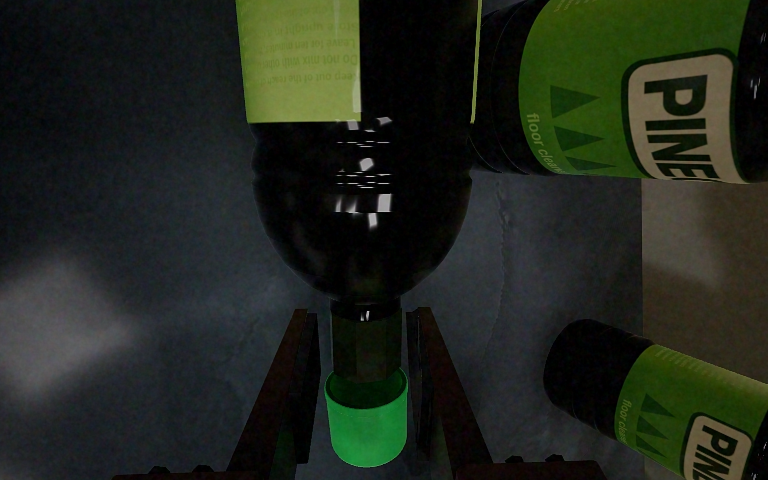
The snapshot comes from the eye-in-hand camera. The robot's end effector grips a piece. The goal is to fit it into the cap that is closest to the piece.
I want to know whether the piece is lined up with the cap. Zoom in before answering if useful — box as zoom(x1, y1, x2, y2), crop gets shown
zoom(180, 100, 560, 480)
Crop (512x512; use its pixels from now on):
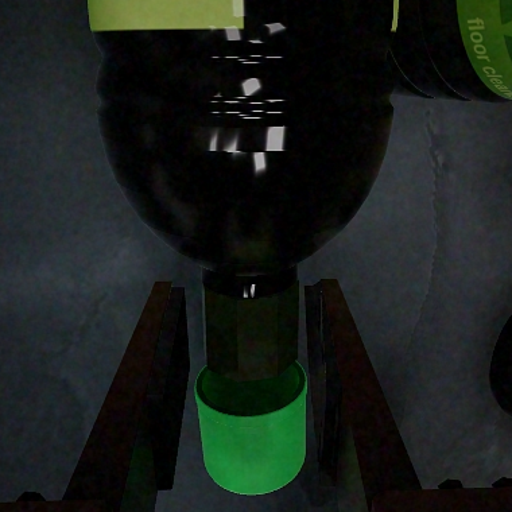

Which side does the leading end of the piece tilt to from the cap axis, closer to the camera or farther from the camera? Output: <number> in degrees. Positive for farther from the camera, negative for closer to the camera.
0

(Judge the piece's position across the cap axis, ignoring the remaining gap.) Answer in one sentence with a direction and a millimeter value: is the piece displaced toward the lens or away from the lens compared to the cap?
It is displaced 3 mm toward the lens.

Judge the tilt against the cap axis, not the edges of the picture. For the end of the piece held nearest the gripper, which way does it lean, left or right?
right

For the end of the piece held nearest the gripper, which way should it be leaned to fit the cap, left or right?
left

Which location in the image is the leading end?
(250, 353)

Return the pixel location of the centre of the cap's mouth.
(250, 379)

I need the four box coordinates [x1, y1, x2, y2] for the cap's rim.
[202, 352, 299, 411]

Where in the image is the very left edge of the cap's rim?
(201, 383)

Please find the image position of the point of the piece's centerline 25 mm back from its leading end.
(248, 264)

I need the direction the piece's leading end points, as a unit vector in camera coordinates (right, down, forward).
[0.00, 0.97, 0.26]

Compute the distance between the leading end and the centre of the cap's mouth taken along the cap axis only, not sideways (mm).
10

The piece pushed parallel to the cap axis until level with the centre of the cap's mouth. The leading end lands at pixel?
(251, 387)

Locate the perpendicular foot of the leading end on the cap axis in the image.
(249, 346)

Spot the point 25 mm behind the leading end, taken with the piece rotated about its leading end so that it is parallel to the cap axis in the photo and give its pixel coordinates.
(245, 264)
